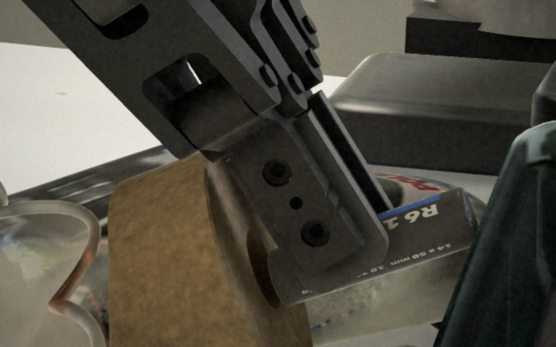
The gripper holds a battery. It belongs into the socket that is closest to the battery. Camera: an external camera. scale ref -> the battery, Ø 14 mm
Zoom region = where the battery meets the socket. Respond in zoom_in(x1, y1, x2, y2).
zoom_in(170, 7, 510, 347)
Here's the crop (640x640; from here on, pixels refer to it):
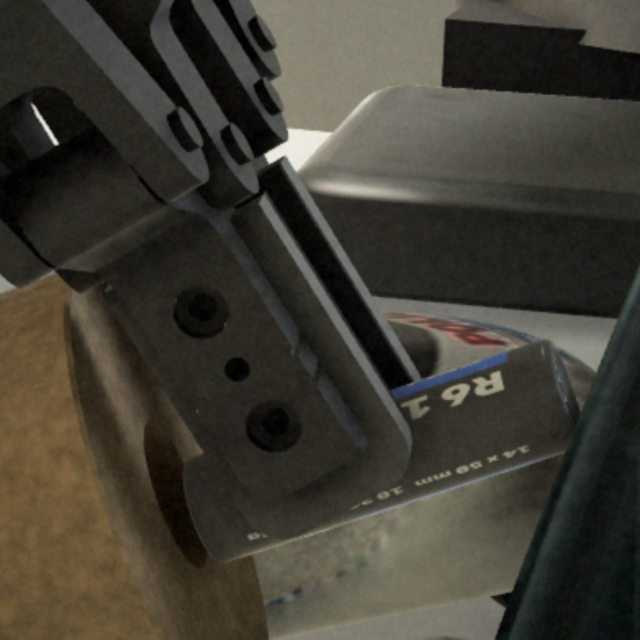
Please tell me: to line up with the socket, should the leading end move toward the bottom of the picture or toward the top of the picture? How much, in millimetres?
Up, 3.2 mm
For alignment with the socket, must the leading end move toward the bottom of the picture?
No
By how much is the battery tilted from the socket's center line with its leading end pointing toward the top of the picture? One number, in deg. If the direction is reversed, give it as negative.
1
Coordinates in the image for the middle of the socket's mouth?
[175, 494]
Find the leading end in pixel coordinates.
[196, 513]
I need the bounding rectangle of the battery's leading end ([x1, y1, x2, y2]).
[174, 461, 217, 566]
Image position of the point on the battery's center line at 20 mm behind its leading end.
[343, 465]
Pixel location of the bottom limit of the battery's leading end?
[213, 566]
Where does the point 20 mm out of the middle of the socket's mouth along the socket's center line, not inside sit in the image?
[321, 442]
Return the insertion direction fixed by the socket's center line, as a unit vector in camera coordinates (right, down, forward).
[-0.92, 0.34, 0.21]
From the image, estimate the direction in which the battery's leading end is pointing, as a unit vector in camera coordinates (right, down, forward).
[-0.92, 0.32, 0.23]
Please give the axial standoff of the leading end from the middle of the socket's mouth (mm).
2.1 mm
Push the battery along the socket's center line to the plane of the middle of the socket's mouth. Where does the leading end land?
[181, 519]
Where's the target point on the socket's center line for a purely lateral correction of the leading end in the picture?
[190, 488]
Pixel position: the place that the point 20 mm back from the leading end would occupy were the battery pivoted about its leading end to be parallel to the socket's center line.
[343, 461]
